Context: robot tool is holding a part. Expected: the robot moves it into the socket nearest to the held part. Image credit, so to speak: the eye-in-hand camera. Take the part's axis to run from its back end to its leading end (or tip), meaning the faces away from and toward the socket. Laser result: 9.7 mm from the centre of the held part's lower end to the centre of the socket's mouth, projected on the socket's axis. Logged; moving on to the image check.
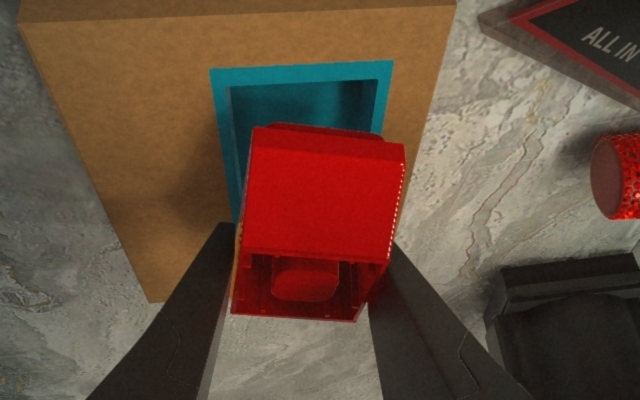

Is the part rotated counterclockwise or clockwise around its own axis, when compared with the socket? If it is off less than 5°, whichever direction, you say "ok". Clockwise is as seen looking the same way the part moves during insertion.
clockwise

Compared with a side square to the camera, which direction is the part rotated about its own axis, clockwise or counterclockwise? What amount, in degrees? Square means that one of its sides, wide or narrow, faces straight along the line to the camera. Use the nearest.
9.3° clockwise

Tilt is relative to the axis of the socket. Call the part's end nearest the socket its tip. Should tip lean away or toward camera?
toward

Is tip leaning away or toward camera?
away

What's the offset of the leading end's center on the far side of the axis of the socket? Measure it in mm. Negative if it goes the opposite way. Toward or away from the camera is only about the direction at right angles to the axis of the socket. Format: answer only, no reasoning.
+0.3

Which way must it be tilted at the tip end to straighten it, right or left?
left

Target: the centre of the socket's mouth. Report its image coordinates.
(301, 170)

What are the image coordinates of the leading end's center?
(305, 203)

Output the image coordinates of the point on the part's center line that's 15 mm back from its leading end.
(304, 255)

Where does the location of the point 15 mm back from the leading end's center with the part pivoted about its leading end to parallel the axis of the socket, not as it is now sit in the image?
(310, 256)

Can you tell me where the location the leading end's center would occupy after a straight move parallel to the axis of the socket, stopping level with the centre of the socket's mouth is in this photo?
(301, 171)
